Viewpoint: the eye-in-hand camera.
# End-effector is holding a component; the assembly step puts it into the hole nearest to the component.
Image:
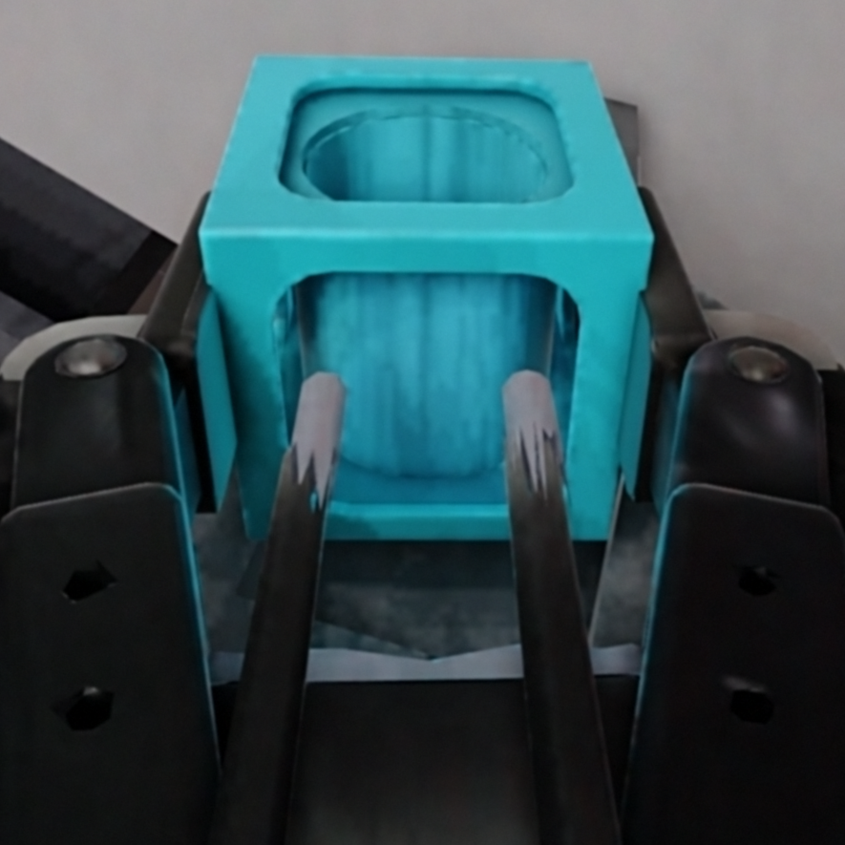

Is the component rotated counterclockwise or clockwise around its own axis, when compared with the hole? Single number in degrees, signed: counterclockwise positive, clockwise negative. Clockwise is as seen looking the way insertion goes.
18
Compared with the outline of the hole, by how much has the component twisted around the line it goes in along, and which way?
Anticlockwise, 18°.
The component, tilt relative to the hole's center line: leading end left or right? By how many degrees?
0°
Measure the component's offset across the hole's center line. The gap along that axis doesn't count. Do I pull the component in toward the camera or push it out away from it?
Pull it in toward the camera, 7 mm.
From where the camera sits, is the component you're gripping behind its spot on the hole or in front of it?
Behind
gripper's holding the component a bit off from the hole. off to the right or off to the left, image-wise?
to the left
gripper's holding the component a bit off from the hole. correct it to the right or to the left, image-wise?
to the right
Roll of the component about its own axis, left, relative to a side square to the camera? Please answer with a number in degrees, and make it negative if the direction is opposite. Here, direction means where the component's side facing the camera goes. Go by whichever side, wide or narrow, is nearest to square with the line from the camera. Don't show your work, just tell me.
-1
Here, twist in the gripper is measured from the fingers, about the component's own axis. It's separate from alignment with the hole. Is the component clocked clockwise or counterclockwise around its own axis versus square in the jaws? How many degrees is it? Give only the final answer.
Counterclockwise, 1°
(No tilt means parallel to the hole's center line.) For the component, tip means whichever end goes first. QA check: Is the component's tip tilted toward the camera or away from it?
The tip is tilted 12° toward the camera.
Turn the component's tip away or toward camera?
away
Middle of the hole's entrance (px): x=451, y=493
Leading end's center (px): x=426, y=419
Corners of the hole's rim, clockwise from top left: x=353, y=336, x=639, y=400, x=581, y=700, x=229, y=605
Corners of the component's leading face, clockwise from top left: x=283, y=323, x=563, y=319, x=609, y=542, x=244, y=551
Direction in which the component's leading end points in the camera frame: [-0.03, 0.82, 0.58]
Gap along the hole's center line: 8 mm
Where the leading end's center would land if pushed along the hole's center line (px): x=427, y=450
